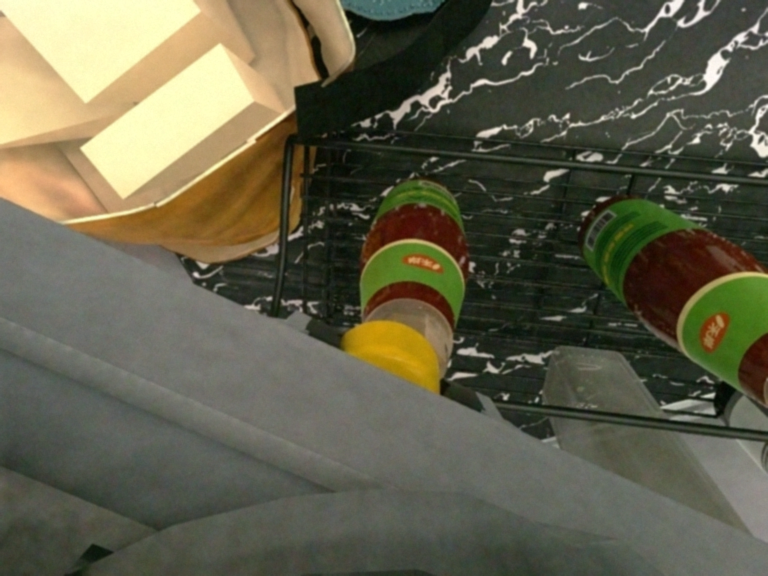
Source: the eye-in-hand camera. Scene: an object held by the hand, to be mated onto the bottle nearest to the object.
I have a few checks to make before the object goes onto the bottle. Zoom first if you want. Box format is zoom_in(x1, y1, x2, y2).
zoom_in(270, 290, 470, 490)
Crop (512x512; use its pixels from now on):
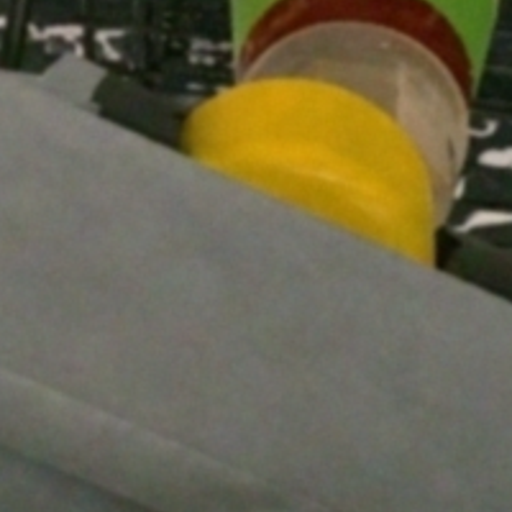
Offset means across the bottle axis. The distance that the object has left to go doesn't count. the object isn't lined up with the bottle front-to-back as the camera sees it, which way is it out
forward, toward the camera
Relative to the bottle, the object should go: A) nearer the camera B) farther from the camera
B
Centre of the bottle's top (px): (340, 209)
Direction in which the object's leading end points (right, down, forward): [0.10, -0.37, 0.93]
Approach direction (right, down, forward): [0.09, -0.38, 0.92]
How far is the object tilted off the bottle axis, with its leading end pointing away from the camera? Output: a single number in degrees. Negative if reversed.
1
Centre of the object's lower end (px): (293, 201)
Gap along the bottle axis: 2.7 mm
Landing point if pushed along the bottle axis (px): (295, 189)
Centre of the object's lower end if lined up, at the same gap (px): (339, 222)
